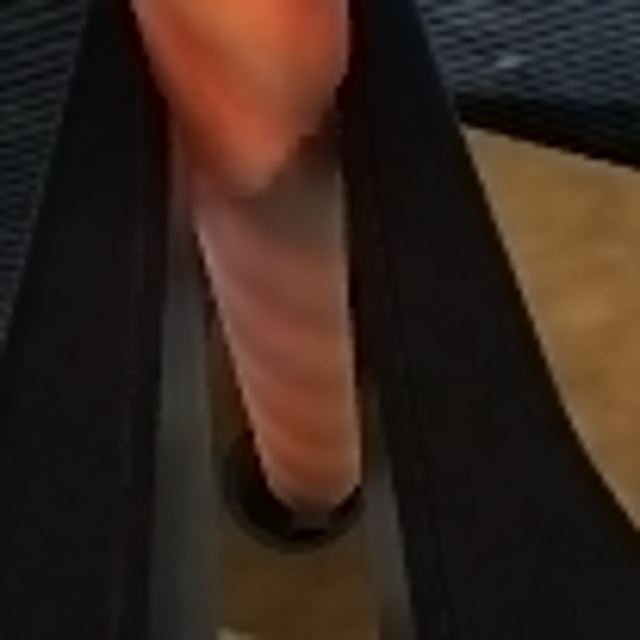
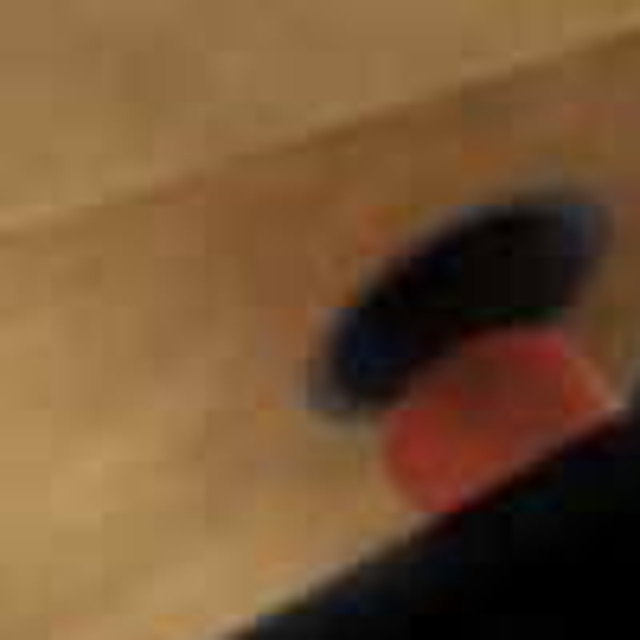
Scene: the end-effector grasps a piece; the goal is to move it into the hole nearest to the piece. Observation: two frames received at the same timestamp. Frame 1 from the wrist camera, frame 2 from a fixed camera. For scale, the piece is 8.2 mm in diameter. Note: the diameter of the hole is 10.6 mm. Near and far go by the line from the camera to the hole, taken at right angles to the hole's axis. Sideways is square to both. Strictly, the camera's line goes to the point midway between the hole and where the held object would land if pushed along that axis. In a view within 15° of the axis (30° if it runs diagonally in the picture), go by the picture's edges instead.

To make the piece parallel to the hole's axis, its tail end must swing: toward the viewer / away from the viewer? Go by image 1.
Away
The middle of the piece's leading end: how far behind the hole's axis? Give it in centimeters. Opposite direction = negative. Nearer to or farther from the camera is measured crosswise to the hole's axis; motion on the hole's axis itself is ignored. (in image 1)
+0.01
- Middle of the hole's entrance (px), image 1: [297, 478]
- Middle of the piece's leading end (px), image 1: [313, 463]
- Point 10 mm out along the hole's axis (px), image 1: [292, 447]
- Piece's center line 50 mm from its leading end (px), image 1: [297, 362]
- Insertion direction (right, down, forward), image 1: [-0.02, 0.42, 0.91]
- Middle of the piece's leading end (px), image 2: [474, 409]
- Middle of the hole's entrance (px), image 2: [457, 309]
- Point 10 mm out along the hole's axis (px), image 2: [608, 523]
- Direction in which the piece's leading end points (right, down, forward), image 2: [-0.38, -0.65, 0.66]
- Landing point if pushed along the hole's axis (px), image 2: [422, 332]
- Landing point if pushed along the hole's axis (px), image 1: [314, 474]
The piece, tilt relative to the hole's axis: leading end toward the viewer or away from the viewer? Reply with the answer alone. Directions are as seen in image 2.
Away
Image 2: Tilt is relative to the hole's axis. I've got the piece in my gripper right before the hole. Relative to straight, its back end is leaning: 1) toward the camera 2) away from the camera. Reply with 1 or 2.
1
